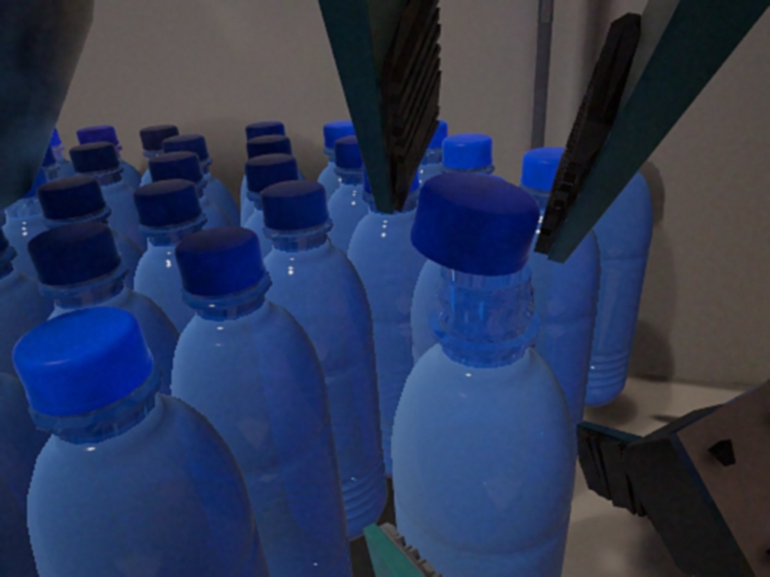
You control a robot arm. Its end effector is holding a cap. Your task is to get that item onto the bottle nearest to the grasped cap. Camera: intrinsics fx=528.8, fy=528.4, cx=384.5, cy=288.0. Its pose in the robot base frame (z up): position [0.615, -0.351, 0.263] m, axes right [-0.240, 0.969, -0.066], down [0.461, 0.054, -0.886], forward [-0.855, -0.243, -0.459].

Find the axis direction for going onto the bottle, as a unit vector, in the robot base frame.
[0.00, 0.00, -1.00]

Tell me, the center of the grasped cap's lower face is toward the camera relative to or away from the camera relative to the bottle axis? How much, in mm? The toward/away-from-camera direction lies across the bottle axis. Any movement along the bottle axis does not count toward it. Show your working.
Leading end at (468, 245), bottle at (484, 270)
Gap along the axis ≈ 11.3 mm
Pushed straight on, it lands at (468, 286)
Its miss has a component of 16.2 px toward the camera
Scale that way ≈ 1.7 px/mm
Offset = 16.2 / 1.7 = 9.5 mm
So: 9.5 mm toward

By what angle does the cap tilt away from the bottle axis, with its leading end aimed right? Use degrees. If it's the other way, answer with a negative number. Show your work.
Leading end at (468, 245)
10 mm back along its center line: (478, 207)
If it were straight, that would be at (468, 206)
The difference has a component of 9.4 px right
At about 4.3 px/mm, that's 9.4 / 4.3 = 2.2 mm
Its top leans asin(2.2 / 10) = 13° that way, so its leading end points left
So: -13

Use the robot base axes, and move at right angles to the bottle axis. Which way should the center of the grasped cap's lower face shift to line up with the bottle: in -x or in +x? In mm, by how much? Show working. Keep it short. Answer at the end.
Move right ≈ 4.2 mm, along [-0.08, 1.00, 0.00]
Move away from the camera ≈ 9.5 mm, along [-1.00, -0.08, 0.00]
x: 4.2 × -0.08 + 9.5 × -1.0 = -9.8 mm
So: 9.8 mm -x

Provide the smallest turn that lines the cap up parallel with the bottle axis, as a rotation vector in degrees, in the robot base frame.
[13, -1, 0]

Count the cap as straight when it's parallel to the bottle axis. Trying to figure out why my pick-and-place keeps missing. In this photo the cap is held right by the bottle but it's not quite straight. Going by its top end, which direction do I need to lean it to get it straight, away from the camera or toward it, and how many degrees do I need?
Away from the camera, 2°

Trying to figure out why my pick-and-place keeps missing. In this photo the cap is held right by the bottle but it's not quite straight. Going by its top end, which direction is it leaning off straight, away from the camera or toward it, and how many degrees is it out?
Toward the camera, 2°

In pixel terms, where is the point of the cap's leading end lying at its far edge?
(470, 222)

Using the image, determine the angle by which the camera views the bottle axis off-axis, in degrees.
64

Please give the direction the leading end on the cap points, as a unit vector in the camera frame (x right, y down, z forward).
[-0.15, 0.84, 0.52]

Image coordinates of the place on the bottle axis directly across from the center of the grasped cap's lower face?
(485, 230)
